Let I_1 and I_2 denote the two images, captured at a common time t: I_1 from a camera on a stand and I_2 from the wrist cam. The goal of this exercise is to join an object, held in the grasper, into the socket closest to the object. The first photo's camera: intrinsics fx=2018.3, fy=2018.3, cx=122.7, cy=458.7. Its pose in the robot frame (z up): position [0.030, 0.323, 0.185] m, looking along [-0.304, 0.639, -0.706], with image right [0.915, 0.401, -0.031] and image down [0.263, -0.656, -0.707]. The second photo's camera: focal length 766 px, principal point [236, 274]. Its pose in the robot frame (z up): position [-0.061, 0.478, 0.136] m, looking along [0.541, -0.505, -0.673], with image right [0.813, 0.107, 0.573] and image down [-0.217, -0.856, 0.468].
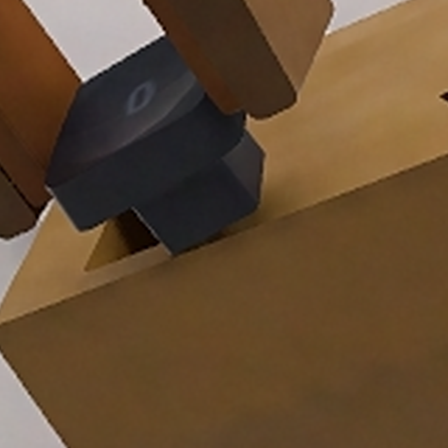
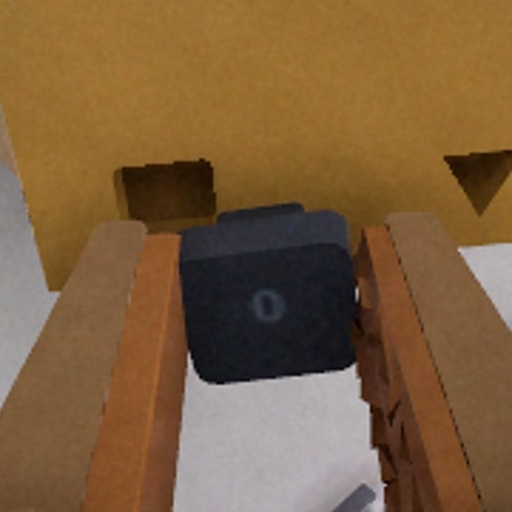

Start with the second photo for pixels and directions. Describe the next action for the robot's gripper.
Swing the object's rear end 4.3 deg to the right and 6.8 deg toward the viewer, pivoting on its leading end. Roll it 4.6 deg clockwise, as seen from its rear end. Move the object 9 mm to the left and 4 mm toward the viewer. Then push it straight in.
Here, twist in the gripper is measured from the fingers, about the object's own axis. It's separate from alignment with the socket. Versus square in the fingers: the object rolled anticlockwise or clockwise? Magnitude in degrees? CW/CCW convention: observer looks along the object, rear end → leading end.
7.3 deg anticlockwise
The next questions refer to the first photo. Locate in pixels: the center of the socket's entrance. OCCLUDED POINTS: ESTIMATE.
[142, 225]
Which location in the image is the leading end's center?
[217, 202]
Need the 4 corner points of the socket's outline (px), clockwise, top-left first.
[110, 214], [203, 177], [178, 237], [81, 274]
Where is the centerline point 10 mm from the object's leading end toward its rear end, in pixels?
[144, 111]
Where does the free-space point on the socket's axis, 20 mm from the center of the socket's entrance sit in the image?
[17, 26]
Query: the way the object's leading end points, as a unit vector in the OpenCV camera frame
[0.59, 0.64, 0.49]
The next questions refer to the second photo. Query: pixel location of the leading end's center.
[265, 242]
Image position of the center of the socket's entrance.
[167, 208]
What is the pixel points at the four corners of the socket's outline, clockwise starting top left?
[110, 169], [210, 158], [220, 245], [127, 255]
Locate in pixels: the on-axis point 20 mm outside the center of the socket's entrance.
[164, 324]
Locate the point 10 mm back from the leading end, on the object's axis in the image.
[268, 307]
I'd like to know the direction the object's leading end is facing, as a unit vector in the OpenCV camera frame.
[0.00, -0.62, 0.79]
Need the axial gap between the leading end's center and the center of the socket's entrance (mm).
1
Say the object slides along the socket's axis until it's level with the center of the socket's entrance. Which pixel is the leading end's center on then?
[263, 236]
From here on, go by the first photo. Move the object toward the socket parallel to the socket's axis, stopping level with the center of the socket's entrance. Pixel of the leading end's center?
[225, 215]
